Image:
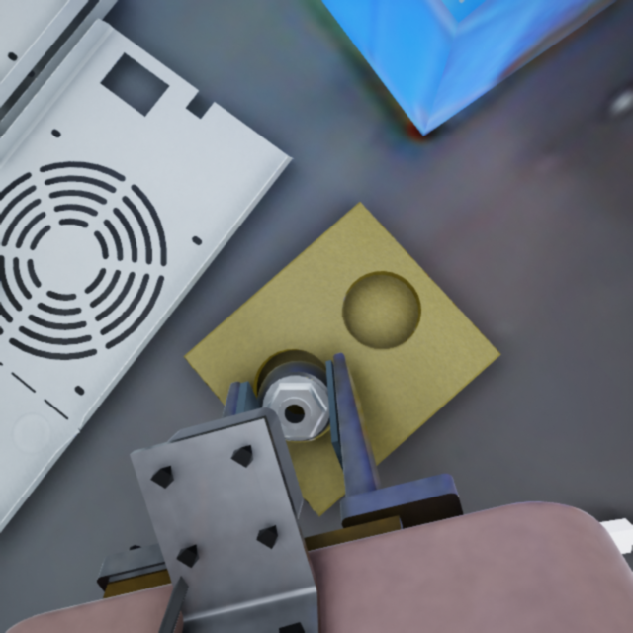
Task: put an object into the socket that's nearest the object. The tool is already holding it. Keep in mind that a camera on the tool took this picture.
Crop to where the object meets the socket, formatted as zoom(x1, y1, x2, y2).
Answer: zoom(240, 290, 410, 460)
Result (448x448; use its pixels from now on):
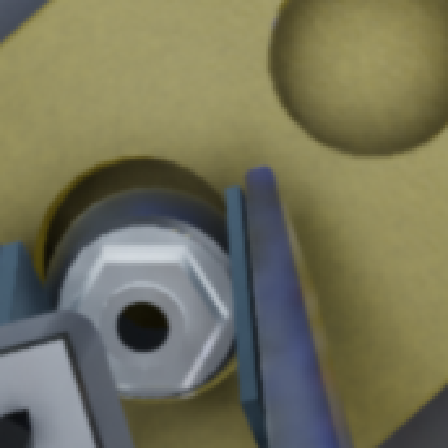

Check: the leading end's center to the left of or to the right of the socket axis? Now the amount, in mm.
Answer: Right, 3.4 mm

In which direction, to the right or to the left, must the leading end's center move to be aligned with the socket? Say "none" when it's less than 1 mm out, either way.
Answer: Left

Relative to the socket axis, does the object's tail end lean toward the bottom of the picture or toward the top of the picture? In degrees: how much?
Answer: Down, 16°

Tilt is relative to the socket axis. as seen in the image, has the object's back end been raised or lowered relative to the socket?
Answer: it's been lowered.

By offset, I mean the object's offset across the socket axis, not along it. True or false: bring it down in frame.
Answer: False

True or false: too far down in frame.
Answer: True

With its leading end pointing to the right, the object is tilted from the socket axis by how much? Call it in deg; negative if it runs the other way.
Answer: 2
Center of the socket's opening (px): [137, 260]
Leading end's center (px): [154, 289]
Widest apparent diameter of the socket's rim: 210 px
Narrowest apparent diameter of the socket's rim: 206 px
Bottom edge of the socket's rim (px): [137, 366]
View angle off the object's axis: 20°
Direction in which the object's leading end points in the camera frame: [0.08, -0.18, 0.98]
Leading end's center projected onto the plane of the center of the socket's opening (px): [160, 286]
